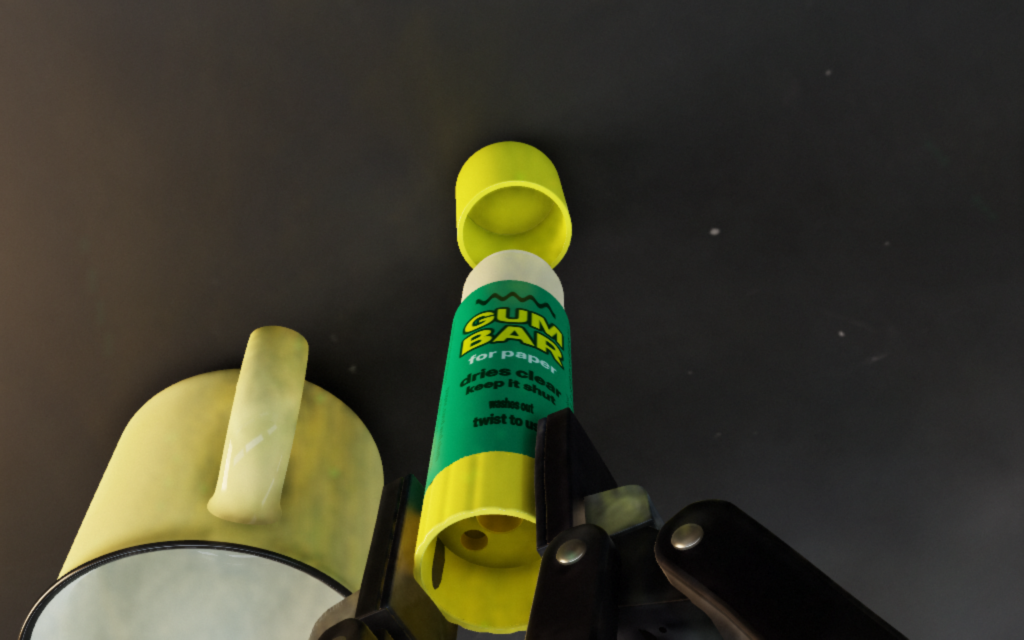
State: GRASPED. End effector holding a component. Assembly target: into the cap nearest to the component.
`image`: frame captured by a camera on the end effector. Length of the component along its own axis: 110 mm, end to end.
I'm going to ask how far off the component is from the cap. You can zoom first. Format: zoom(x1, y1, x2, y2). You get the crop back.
zoom(280, 170, 710, 600)
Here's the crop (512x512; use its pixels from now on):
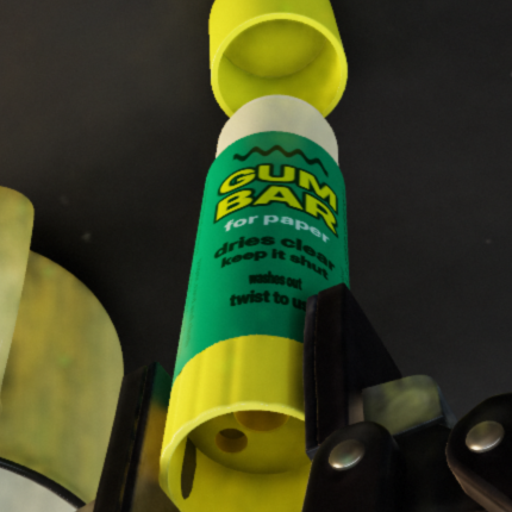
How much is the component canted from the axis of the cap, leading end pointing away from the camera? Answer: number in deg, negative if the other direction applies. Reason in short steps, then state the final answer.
If it were straight, the component would be seen about 31° from end-on
It's seen about 27° from end-on
Its back end leans 31 - 27 = 4° towards the camera, so its leading end points away from the camera
Answer: 4
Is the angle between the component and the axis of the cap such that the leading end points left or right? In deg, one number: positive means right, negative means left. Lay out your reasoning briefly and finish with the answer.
Leading end at (278, 142)
50 mm back along its center line: (270, 261)
If it were straight, that would be at (295, 273)
The difference has a component of 23.0 px left
At about 5.21 px/mm, that's 23.0 / 5.21 = 4.4 mm
Its back end leans asin(4.4 / 50) = 5° that way, so its leading end points right
Answer: 5
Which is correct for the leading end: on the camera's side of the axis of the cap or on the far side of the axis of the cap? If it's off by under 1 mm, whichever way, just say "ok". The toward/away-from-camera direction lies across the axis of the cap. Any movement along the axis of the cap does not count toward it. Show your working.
Leading end at (278, 142), cap at (279, 75)
Gap along the axis ≈ 3.7 mm
Pushed straight in, it lands at (277, 134)
Its miss has a component of 57.9 px away from the camera
Scale that way ≈ 3.87 px/mm
Offset = 57.9 / 3.87 = 15.0 mm
Answer: Far side
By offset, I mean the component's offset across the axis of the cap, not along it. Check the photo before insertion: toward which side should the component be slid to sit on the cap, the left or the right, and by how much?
The right, 2.4 mm
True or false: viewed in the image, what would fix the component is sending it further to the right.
True
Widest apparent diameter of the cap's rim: 124 px
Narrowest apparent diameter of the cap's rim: 108 px
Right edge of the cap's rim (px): (341, 66)
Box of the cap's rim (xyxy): [217, 18, 341, 129]
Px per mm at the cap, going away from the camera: 4.0
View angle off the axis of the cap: 27 deg
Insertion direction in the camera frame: [-0.07, -0.53, 0.85]
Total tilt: 6 deg
